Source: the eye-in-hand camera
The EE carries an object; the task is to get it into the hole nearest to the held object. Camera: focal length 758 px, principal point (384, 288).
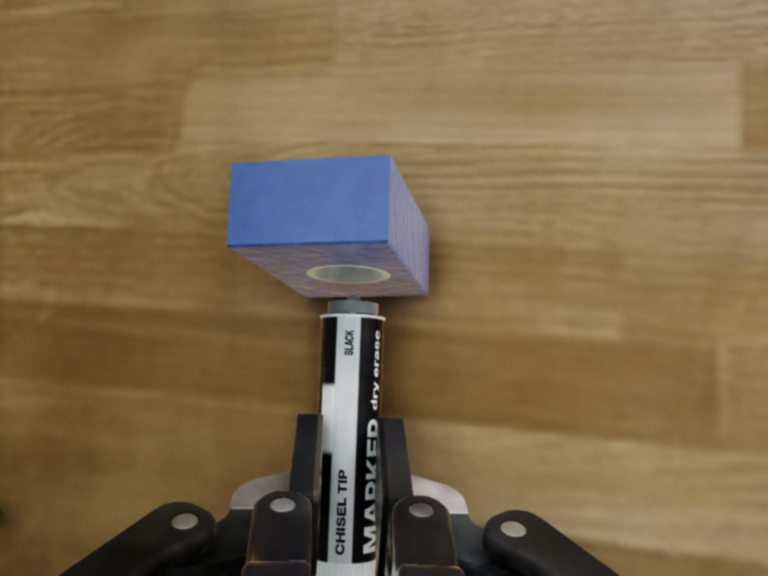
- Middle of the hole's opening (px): (348, 274)
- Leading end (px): (353, 294)
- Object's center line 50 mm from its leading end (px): (346, 481)
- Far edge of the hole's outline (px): (348, 282)
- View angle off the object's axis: 82.3 degrees
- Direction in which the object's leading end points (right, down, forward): [0.03, -0.99, 0.14]
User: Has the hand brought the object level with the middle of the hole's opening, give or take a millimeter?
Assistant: No
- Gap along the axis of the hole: 4.0 mm
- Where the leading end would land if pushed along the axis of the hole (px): (354, 280)
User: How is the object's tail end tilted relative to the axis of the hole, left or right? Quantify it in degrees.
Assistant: Left, 0.2 degrees
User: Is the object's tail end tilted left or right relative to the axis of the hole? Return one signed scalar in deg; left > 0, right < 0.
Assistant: +0.2
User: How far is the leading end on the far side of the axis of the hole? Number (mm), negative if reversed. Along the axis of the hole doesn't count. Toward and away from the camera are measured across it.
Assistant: +6.3
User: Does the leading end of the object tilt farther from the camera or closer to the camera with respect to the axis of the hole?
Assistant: Closer
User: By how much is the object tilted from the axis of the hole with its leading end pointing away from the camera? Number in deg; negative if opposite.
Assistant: -3.5
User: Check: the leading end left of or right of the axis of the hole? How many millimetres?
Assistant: Right, 1.6 mm
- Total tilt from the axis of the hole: 3.5 degrees
